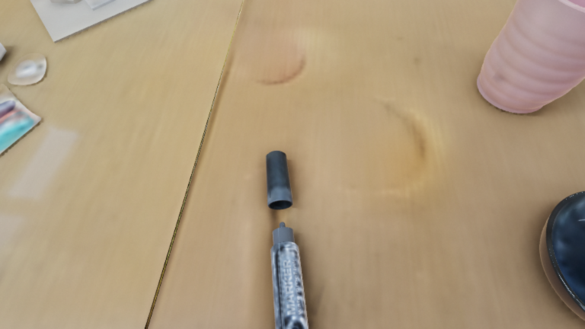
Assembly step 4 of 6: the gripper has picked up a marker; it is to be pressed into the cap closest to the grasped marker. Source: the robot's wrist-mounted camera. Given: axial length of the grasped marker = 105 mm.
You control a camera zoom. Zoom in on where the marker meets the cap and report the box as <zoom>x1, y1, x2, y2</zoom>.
<zoom>190, 140, 340, 290</zoom>
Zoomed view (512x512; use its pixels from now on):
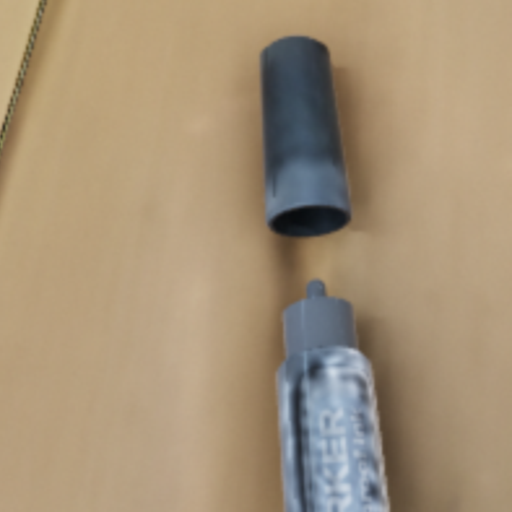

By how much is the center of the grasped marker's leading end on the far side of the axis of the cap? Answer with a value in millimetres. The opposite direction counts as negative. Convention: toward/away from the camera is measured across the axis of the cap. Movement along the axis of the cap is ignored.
-0.6

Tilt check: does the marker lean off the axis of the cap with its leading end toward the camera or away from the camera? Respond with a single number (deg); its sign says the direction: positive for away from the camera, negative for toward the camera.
+6

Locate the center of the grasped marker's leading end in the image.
(315, 279)

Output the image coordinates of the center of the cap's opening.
(309, 221)

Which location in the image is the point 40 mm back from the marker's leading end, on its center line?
(333, 474)

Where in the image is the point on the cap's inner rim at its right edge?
(347, 218)

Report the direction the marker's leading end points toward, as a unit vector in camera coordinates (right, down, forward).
[-0.10, -0.80, 0.59]

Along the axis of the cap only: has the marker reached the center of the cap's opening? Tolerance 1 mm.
No

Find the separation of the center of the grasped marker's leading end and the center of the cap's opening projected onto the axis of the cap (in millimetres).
13.4 mm

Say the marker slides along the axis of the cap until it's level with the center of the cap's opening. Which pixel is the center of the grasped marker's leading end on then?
(309, 220)

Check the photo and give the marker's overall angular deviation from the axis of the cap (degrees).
6 degrees
